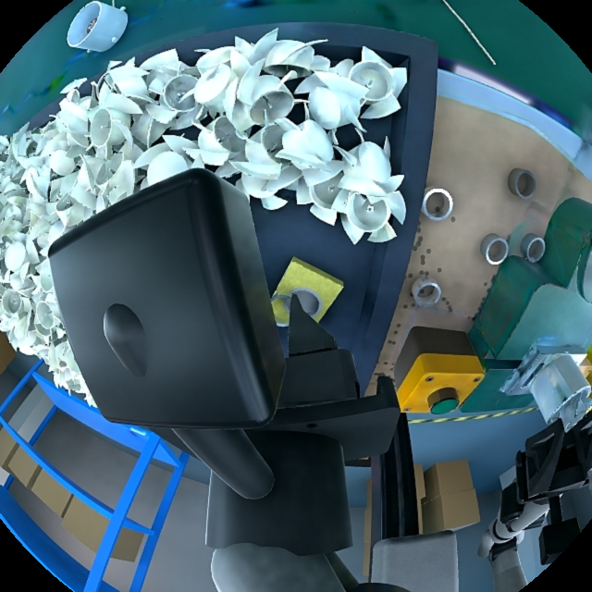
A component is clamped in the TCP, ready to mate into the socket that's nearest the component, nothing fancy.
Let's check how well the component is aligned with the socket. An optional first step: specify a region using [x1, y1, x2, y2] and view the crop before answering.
[220, 240, 330, 350]
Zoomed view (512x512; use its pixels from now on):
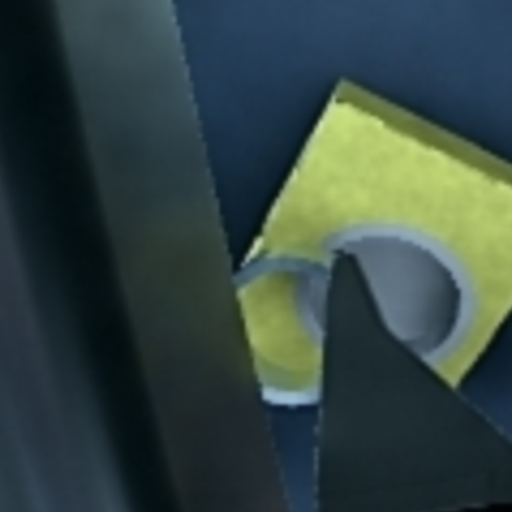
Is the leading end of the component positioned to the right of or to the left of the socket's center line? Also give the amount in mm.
13.0 mm left
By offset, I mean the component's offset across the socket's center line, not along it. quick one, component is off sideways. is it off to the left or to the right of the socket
to the left
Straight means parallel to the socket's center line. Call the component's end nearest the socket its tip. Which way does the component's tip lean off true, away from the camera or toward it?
Away
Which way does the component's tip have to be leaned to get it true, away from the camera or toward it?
Toward
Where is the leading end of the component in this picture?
[299, 313]
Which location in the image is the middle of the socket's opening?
[384, 301]
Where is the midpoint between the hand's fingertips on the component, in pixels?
[280, 300]
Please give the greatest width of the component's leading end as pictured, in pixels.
146
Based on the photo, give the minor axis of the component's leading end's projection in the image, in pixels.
139
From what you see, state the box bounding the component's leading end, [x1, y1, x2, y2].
[227, 242, 371, 383]
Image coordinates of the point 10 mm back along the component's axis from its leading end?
[289, 329]
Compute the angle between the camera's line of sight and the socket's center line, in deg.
34
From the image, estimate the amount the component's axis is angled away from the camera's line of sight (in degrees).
17
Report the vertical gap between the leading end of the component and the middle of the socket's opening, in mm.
8.5
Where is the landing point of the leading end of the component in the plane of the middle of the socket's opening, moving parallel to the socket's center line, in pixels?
[307, 285]
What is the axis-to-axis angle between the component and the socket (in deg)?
20
